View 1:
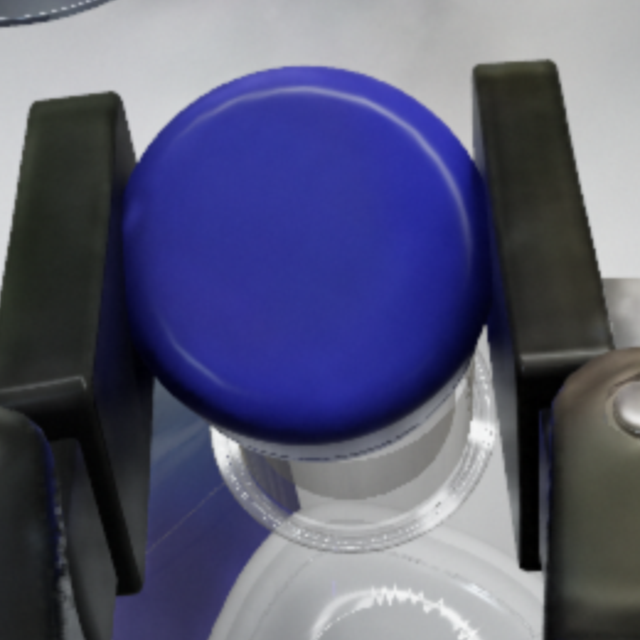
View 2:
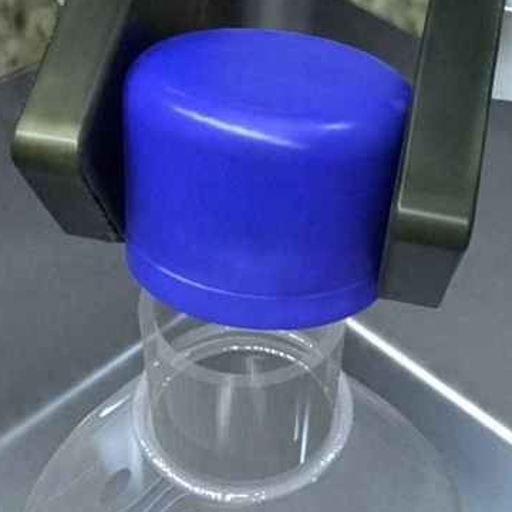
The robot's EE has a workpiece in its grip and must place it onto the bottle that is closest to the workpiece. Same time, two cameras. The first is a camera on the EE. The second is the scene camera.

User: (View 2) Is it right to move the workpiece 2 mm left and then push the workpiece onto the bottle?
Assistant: Not yet. Tilt the workpiece's top 3° left and 14° closer to the camera, pivoting on its lower end. Then make that move, and slide it straight on.

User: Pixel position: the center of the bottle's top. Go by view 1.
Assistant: (342, 335)

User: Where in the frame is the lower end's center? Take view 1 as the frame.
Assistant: (317, 296)

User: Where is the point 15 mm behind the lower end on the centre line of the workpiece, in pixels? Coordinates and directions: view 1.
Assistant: (307, 262)

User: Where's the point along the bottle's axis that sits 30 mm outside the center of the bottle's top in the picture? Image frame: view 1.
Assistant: (319, 181)

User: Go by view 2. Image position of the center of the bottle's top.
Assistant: (244, 303)

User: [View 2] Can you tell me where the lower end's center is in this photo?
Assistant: (260, 255)

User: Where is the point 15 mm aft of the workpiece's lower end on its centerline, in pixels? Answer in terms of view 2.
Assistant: (271, 132)

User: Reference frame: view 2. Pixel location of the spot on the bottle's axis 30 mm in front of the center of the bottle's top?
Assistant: (248, 96)

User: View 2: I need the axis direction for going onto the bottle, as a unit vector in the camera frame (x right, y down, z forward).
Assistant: [-0.10, 0.68, 0.73]

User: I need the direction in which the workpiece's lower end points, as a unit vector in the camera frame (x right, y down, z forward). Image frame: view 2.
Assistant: [-0.13, 0.84, 0.53]

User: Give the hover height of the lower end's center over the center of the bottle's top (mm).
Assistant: 9

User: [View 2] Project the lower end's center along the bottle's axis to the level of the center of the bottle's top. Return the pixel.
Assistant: (258, 307)

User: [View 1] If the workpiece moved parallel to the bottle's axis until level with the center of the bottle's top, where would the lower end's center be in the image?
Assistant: (324, 335)
